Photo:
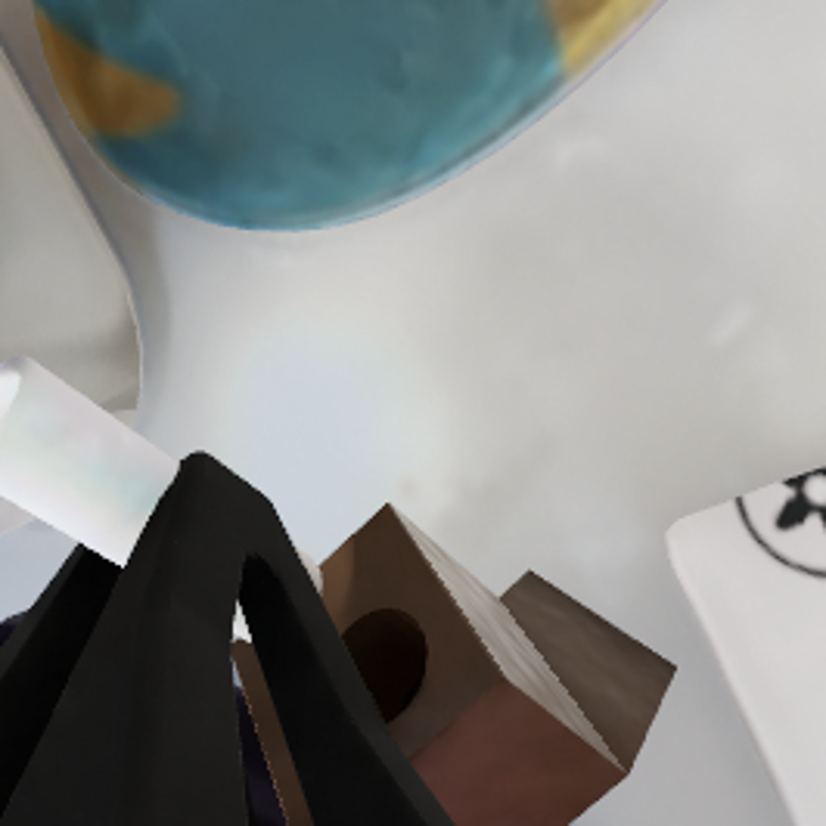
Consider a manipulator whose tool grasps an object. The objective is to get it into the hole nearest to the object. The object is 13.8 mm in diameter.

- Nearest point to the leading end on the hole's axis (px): (268, 592)
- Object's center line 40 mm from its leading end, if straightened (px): (61, 443)
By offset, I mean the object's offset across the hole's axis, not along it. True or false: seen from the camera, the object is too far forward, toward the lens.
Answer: True
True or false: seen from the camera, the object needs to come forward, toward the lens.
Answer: False
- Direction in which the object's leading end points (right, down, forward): [0.64, 0.56, 0.53]
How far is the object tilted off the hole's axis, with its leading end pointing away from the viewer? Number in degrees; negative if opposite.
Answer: 1
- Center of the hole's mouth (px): (374, 667)
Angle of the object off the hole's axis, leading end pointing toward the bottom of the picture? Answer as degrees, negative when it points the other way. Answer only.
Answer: -2
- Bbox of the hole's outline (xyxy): [324, 608, 427, 730]
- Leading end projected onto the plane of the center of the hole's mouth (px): (389, 674)
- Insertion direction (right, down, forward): [0.63, 0.58, 0.51]
